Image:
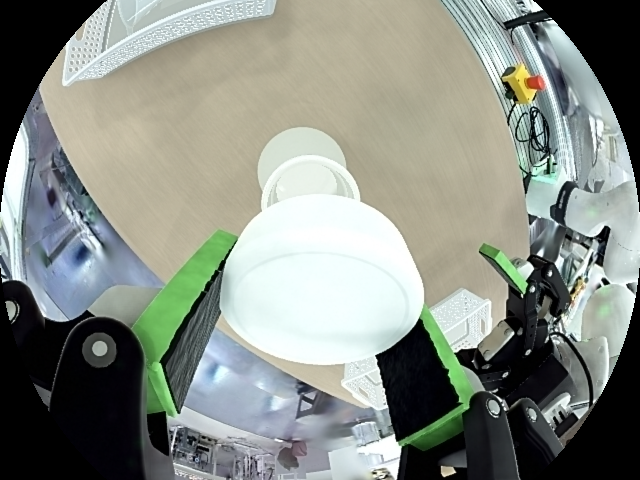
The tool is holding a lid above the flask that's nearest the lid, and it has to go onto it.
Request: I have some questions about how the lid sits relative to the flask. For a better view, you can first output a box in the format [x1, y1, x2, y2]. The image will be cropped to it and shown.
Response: [170, 110, 500, 440]
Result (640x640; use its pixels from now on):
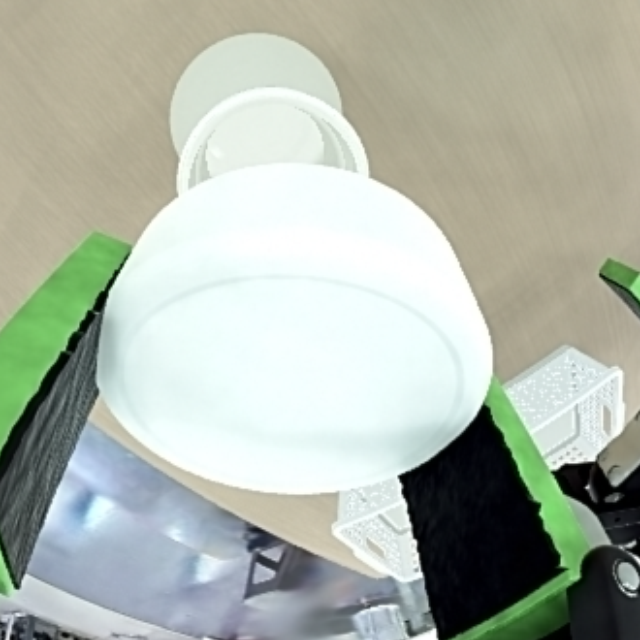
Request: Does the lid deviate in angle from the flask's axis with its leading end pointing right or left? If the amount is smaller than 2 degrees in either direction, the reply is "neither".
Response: Right
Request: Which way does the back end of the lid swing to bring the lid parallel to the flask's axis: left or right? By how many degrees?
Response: 10 degrees right
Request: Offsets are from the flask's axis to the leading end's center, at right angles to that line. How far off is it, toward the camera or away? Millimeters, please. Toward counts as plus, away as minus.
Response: -10 mm
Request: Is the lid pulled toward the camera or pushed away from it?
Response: pushed
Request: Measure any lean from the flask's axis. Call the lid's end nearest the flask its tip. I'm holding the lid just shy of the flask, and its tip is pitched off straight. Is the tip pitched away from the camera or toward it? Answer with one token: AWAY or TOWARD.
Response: TOWARD
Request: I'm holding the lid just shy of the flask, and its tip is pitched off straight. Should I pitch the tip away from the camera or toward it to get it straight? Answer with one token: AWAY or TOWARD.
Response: AWAY
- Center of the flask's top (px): (274, 189)
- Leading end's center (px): (293, 320)
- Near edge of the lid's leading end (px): (251, 163)
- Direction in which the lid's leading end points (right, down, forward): [0.04, -0.55, 0.83]
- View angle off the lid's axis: 43 degrees
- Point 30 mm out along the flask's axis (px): (286, 238)
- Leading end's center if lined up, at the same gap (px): (292, 262)
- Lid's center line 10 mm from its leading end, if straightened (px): (301, 358)
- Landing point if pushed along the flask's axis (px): (275, 230)
